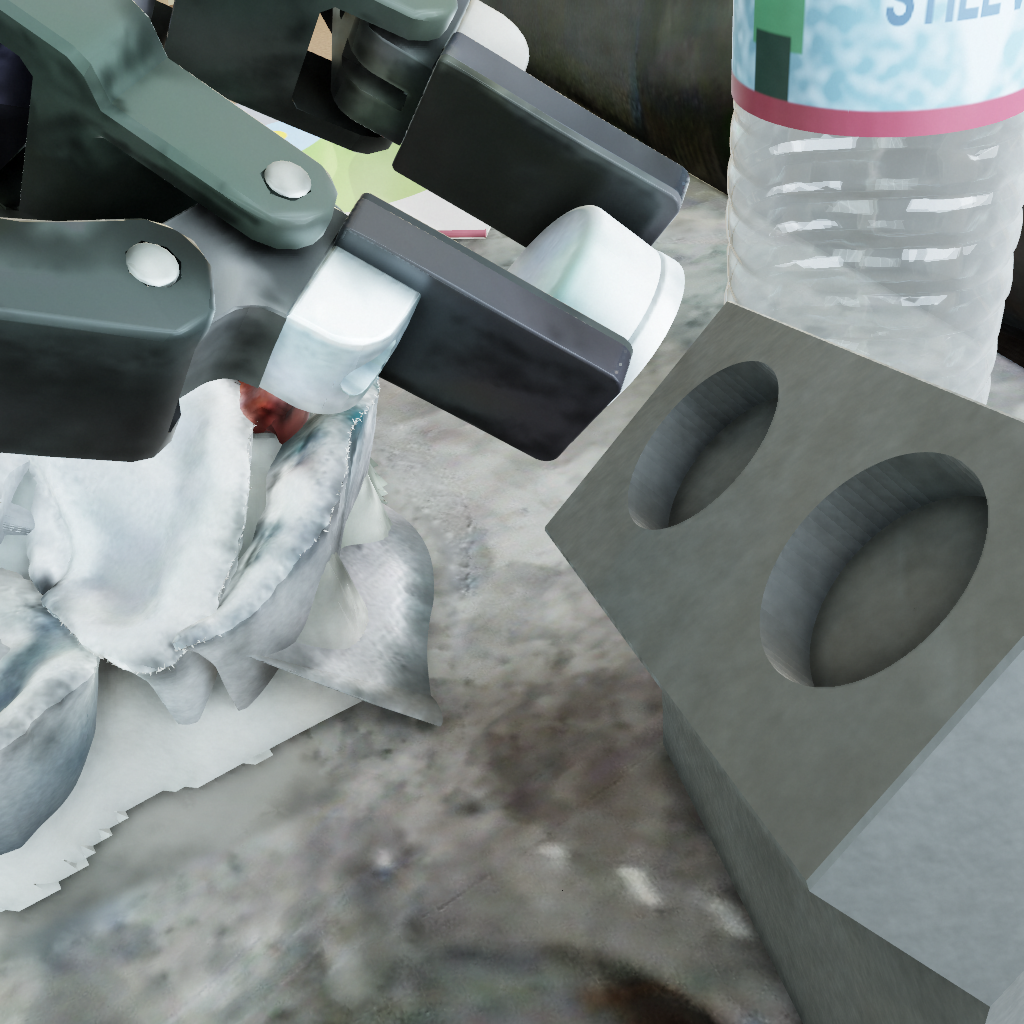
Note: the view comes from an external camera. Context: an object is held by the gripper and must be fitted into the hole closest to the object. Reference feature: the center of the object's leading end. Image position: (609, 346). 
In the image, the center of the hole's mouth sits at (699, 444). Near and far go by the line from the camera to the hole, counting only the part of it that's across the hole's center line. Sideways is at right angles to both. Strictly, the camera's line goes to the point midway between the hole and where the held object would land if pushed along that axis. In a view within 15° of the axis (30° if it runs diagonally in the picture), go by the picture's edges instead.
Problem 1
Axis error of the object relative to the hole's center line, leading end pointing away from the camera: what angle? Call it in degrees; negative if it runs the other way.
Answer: 0.3

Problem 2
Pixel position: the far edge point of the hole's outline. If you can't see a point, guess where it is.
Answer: (666, 415)

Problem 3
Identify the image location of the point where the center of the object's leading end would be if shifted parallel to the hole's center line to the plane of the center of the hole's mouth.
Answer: (715, 434)

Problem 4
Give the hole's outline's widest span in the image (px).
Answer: 206 px

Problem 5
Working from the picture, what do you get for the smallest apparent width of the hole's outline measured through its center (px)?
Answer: 93 px

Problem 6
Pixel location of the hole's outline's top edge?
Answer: (766, 364)

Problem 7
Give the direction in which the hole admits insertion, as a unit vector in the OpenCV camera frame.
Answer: [0.75, 0.54, 0.38]

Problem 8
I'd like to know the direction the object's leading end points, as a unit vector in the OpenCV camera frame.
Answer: [0.76, 0.53, 0.38]

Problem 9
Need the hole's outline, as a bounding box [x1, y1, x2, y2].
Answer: [627, 361, 778, 529]

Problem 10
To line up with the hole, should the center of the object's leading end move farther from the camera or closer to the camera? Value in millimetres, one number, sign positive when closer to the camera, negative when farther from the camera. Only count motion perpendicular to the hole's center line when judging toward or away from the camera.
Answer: -1.8

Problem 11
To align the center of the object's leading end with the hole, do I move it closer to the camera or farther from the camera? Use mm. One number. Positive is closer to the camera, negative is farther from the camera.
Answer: -1.8

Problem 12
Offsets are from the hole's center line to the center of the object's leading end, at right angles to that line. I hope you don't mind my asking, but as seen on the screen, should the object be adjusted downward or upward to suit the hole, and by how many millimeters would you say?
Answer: Downward, 2.6 mm

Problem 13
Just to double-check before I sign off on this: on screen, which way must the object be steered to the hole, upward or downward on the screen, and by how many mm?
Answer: Downward, 2.6 mm

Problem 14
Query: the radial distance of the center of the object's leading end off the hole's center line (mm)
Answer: 3.1 mm
